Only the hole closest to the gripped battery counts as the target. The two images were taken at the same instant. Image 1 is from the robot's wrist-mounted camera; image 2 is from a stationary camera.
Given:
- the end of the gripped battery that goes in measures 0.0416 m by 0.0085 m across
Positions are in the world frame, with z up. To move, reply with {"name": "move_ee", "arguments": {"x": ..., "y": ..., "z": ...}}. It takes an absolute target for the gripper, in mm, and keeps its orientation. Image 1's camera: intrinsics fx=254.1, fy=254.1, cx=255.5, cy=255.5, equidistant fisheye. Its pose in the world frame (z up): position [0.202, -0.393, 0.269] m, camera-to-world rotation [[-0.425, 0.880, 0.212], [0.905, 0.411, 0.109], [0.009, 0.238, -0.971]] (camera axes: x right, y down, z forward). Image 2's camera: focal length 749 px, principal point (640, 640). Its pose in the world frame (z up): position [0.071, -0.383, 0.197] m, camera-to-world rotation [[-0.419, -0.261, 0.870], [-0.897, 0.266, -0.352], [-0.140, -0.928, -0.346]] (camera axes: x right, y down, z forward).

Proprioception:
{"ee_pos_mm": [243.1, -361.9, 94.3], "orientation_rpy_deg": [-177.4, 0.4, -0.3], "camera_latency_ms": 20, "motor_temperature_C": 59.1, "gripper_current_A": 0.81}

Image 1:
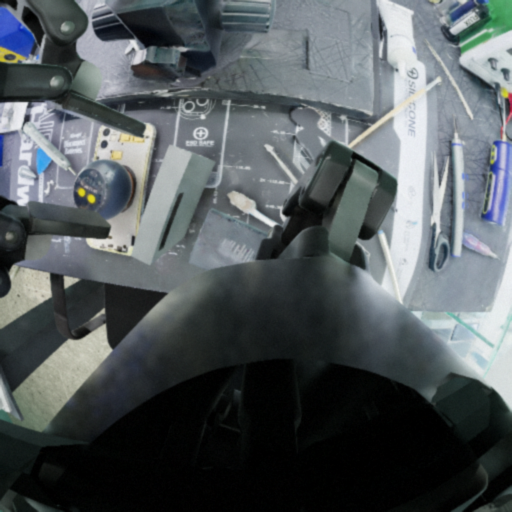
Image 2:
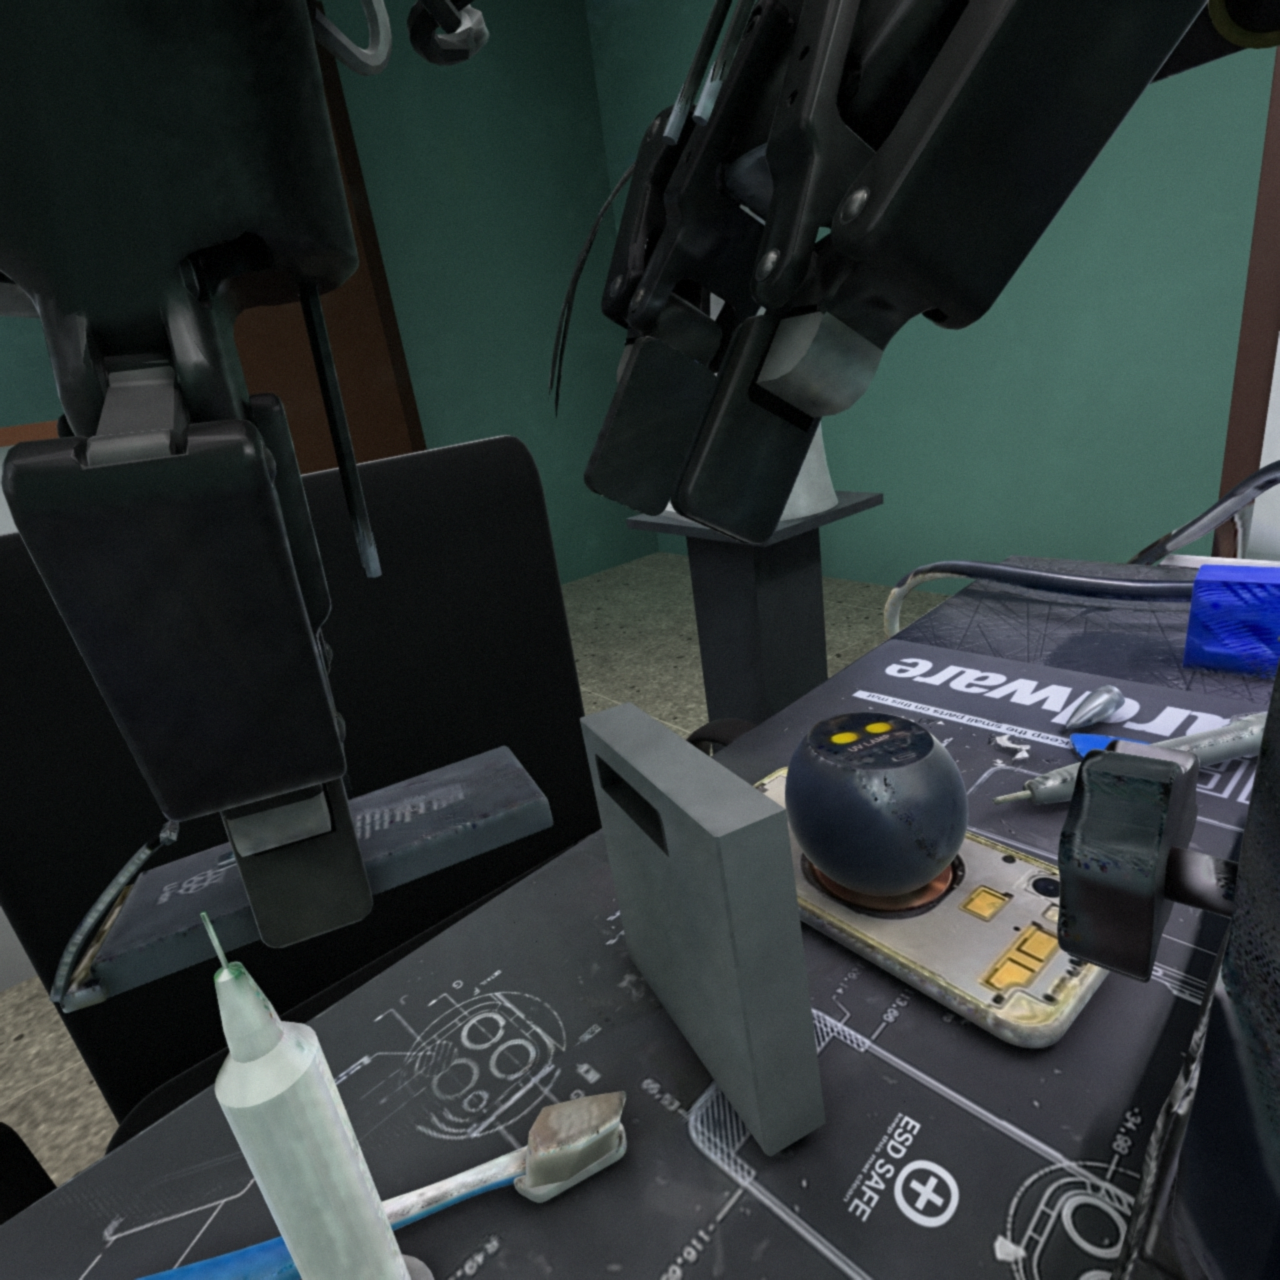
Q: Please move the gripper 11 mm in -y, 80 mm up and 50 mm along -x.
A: {"name": "move_ee", "arguments": {"x": 193.1, "y": -372.9, "z": 174.3}}
